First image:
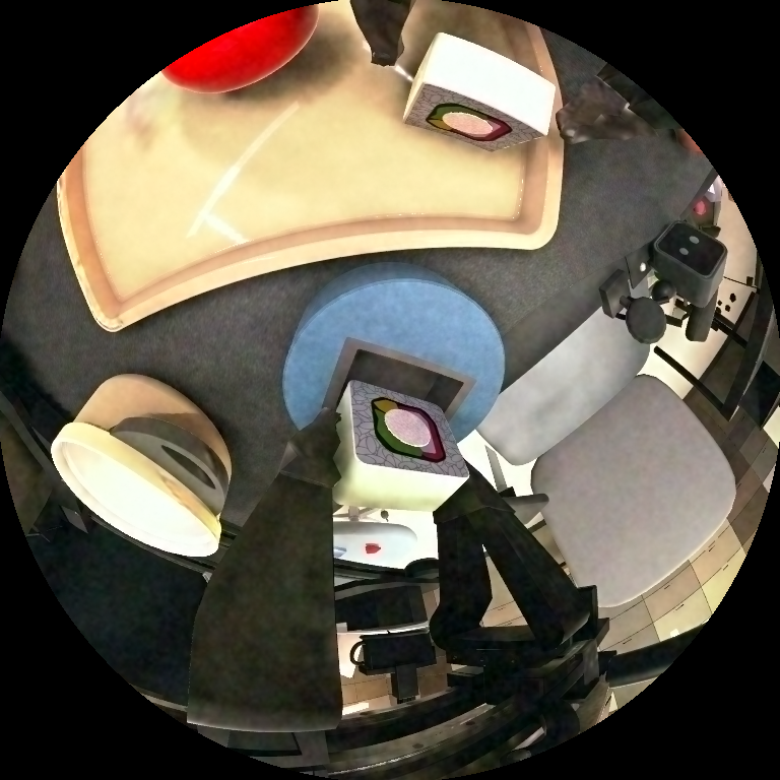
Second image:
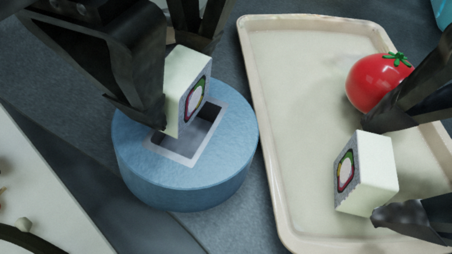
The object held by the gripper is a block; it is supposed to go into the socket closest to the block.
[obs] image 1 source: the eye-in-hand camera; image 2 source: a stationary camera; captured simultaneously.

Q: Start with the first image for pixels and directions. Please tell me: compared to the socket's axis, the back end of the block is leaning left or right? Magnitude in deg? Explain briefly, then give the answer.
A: Leading end at (385, 413)
30 mm back along its center line: (399, 479)
If it were straight, that would be at (399, 479)
The difference has a component of 0.4 px right
At about 3.36 px/mm, that's 0.4 / 3.36 = 0.1 mm
Its back end leans asin(0.1 / 30) = 0° that way
=> 0°
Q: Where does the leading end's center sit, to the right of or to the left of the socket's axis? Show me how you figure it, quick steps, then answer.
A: Leading end at (385, 413), socket at (400, 395)
Gap along the axis ≈ 2.3 mm
Pushed straight in, it lands at (384, 409)
Its miss has a component of 18.6 px left
Scale that way ≈ 2.66 px/mm
Offset = 18.6 / 2.66 = 7.0 mm
=> left
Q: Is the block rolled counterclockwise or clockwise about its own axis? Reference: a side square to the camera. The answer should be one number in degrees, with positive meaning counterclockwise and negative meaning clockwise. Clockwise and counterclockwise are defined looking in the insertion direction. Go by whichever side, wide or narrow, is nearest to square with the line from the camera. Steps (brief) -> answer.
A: Across its leading end, its midline runs from (339, 401) to (425, 423)
Square to the camera, that would run from (338, 422) to (431, 403)
So it's rolled about 34° clockwise
=> -34
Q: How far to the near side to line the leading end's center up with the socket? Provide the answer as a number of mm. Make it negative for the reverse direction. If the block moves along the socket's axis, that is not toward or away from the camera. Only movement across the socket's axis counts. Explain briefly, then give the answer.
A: The first image: leading end at (385, 413), socket at (400, 395)
The second image: leading end at (177, 112), socket at (187, 123)
Let g be the gap along the axis, d the offset away from the first image's camera, and s the offset to the right in the first image
s ≈ -7.0 mm
In the first image it looks 4.8 mm out along the axis: 0.63 g + 0.77 d + 0.04 s = 4.8
In the second image it looks -5.9 mm across the axis (right is positive): -0.98 d + 0.18 s = -5.9
Solving: g = 2.3 mm, d = 4.7 mm
=> 4.7
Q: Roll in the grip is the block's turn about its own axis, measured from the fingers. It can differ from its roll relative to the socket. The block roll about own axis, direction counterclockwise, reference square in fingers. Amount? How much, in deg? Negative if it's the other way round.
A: 5
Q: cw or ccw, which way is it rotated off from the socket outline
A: cw
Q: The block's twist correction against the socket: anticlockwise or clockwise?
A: The twist correction is anticlockwise.
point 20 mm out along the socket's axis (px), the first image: (411, 434)
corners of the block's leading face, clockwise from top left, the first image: (350, 377), (439, 404), (413, 441), (330, 422)
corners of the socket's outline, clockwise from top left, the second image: (183, 91), (222, 107), (192, 160), (147, 141)
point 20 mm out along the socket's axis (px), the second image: (188, 100)
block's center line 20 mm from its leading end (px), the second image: (178, 89)
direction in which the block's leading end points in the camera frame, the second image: [-0.13, 0.60, 0.79]
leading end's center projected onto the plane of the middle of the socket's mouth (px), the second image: (177, 114)
